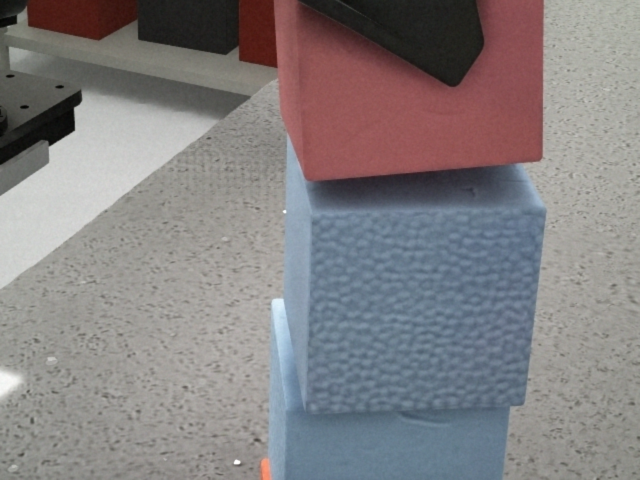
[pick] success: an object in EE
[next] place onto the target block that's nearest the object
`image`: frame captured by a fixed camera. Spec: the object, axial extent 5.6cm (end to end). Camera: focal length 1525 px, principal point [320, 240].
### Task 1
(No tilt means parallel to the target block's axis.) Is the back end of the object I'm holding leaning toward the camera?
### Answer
No.
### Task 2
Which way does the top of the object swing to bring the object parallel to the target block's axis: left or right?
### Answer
right
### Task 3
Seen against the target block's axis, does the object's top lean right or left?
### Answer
left
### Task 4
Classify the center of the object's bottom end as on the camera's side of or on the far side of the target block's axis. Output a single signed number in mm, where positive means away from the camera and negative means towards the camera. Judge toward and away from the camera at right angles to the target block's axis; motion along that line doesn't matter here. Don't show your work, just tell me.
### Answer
-1.4
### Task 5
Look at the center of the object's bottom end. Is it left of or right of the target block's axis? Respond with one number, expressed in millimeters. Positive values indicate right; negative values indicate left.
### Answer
-1.8
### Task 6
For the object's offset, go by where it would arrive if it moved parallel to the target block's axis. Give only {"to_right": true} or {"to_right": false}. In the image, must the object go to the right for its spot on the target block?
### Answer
{"to_right": true}
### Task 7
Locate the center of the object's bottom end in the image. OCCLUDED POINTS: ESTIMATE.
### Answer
[404, 137]
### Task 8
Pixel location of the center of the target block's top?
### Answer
[410, 158]
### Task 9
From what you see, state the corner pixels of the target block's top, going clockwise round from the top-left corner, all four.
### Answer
[286, 115], [496, 111], [549, 207], [310, 213]
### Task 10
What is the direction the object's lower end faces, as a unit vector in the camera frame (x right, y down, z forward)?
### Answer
[0.05, 0.93, 0.36]
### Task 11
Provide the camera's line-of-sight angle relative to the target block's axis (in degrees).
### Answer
66 degrees
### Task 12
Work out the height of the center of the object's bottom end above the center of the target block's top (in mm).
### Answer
6.1 mm
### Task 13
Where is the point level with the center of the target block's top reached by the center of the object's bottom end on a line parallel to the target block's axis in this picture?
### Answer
[402, 160]
